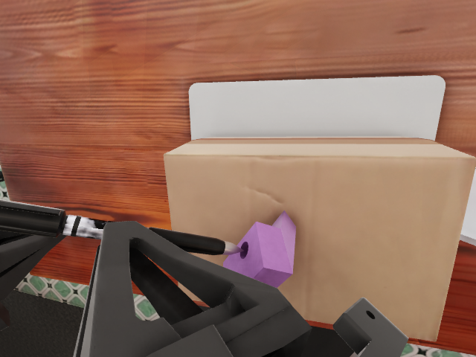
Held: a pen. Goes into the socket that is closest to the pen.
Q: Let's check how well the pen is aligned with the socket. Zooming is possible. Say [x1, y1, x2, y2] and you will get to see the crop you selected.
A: [190, 200, 290, 300]
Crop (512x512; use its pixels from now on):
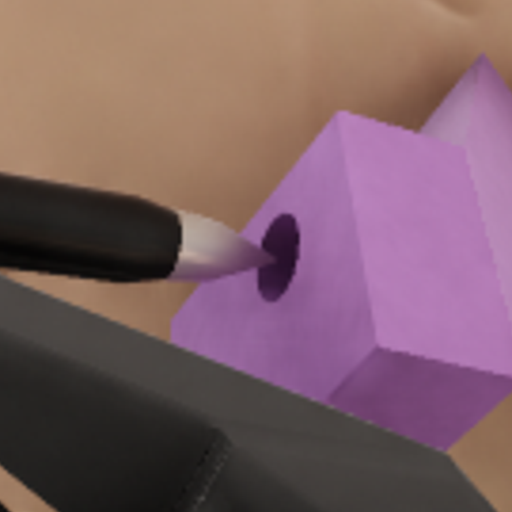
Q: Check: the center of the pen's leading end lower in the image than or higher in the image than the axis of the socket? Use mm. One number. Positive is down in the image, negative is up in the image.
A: 0.4
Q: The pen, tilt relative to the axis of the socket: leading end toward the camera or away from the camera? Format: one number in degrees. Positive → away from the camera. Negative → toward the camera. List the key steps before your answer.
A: If it were straight, the pen would be seen about 64° from end-on
It's seen about 60° from end-on
Its back end leans 64 - 60 = 4° toward the camera, so its leading end points away from the camera
So: 4
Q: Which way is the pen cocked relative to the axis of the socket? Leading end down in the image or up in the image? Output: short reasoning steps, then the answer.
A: Leading end at [278, 260]
20 mm back along its center line: [125, 238]
If it were straight, that would be at [124, 222]
The difference has a component of 14.5 px down in the image
At about 9.29 px/mm, that's 14.5 / 9.29 = 1.6 mm
Its back end leans asin(1.6 / 20) = 5° that way, so its leading end points up in the image
So: up
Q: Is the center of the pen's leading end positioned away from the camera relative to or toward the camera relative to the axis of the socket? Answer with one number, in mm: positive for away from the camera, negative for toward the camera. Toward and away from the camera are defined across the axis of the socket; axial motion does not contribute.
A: -3.8
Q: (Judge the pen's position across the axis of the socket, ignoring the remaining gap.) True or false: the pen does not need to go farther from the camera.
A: False
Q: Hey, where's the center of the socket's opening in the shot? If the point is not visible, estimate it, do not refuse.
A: [277, 257]
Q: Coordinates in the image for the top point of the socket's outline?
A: [287, 211]
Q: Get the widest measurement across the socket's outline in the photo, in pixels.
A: 92
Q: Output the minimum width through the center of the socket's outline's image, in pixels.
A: 39
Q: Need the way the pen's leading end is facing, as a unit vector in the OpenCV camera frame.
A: [0.87, 0.25, 0.44]
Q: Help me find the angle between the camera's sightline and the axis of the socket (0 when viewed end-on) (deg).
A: 64
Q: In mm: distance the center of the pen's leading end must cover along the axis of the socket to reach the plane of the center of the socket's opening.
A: 1.6 mm
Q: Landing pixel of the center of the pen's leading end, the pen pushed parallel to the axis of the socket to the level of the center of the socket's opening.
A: [290, 263]
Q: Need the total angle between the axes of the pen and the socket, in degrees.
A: 6
